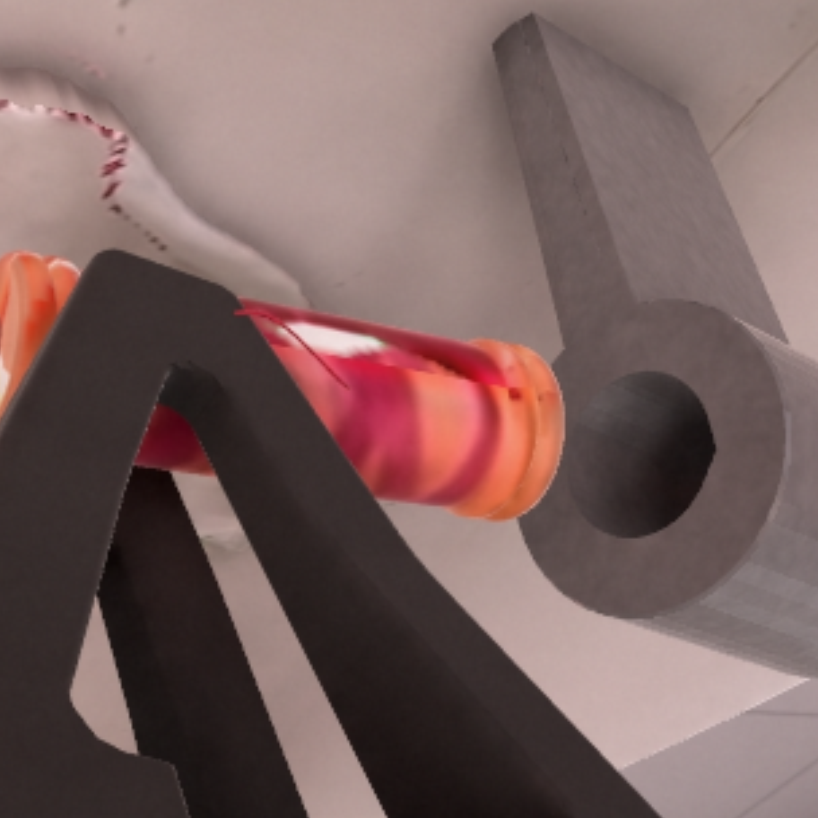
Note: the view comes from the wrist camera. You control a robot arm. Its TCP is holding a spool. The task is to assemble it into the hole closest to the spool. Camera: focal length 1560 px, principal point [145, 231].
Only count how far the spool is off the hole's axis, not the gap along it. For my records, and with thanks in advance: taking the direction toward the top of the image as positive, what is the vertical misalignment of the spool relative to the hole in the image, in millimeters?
-3.3 mm

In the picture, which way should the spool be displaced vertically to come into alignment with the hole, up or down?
Up

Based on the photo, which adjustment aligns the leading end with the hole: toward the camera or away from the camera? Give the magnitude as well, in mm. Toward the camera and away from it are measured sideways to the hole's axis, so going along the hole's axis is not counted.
away, 5.0 mm

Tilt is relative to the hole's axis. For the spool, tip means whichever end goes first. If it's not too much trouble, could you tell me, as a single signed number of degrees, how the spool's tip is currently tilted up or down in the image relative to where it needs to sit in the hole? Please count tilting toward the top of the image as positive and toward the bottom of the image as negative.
+10°

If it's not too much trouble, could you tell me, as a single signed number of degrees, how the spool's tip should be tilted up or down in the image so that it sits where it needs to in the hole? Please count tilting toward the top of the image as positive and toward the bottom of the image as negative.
-10°

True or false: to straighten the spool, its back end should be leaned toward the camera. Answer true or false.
true

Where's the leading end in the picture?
[513, 434]

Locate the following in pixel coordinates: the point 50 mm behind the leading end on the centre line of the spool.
[84, 362]

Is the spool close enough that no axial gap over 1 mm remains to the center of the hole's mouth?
no

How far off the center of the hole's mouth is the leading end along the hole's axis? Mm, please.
25.8 mm

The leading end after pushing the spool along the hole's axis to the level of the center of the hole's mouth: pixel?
[660, 492]
